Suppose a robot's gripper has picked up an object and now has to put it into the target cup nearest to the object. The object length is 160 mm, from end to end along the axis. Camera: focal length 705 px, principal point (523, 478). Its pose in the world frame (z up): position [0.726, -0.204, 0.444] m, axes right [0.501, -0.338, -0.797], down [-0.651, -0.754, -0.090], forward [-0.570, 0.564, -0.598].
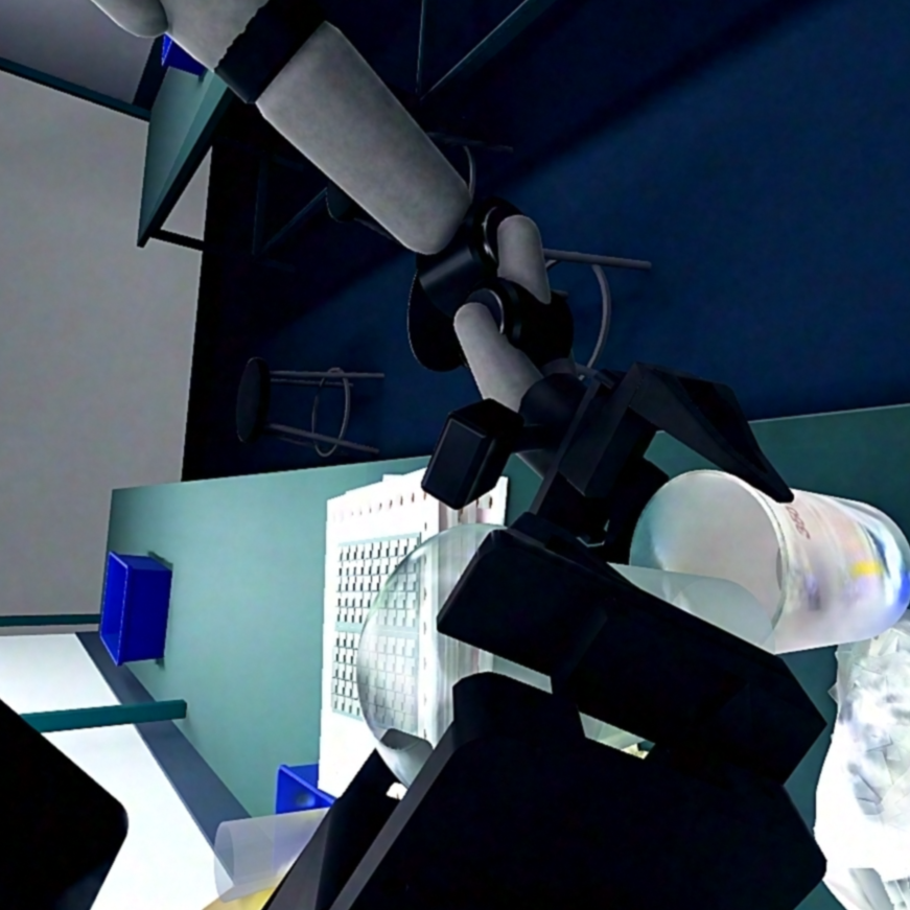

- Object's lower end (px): (716, 640)
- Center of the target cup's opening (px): (698, 566)
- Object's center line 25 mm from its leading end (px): (682, 644)
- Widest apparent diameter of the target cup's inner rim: 189 px
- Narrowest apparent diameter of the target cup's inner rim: 150 px
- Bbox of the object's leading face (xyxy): [663, 577, 775, 705]
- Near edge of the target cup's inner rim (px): (782, 560)
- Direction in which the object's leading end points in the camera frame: [0.71, 0.10, 0.69]
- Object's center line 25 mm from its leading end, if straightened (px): (676, 643)
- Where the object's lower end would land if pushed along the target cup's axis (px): (729, 639)
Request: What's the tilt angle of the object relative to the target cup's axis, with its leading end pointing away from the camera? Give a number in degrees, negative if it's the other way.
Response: 7
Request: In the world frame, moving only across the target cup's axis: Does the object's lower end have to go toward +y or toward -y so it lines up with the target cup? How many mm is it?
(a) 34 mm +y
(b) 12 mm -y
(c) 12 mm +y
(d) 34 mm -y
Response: a
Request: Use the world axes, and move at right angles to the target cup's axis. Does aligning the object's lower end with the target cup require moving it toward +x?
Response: Yes
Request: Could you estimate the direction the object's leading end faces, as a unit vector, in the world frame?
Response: [-0.10, 0.07, -0.99]
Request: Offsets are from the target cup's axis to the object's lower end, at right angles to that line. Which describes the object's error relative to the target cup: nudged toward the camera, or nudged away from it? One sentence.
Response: It's nudged toward the camera.
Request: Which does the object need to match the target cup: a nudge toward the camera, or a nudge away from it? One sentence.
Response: It needs a nudge away from the camera.
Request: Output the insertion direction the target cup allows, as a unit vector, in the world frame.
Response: [0.00, 0.00, -1.00]
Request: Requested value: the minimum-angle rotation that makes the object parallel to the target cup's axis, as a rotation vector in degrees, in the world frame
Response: [-4, -6, 0]
